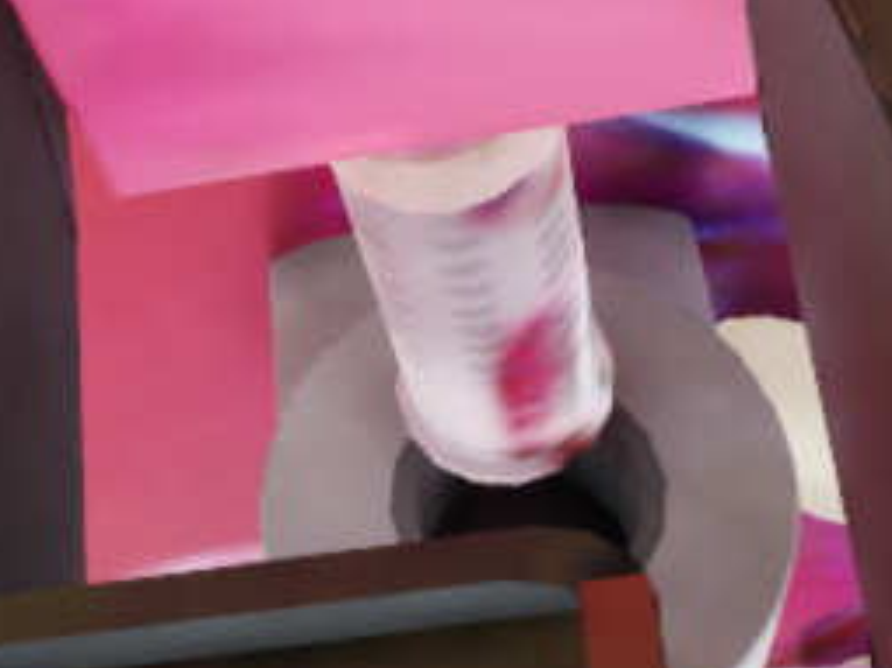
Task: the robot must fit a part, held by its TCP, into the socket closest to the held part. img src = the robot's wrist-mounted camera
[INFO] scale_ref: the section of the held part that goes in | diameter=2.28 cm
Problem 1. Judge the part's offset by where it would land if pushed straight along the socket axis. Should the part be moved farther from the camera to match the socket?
No
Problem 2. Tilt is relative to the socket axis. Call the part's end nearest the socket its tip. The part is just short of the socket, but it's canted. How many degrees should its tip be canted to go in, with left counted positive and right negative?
+5°
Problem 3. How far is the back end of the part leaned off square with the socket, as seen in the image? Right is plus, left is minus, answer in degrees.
-5°
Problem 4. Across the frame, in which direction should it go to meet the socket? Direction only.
right
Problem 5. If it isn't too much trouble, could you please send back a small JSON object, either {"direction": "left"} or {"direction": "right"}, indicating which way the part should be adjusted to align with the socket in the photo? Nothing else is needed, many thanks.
{"direction": "right"}
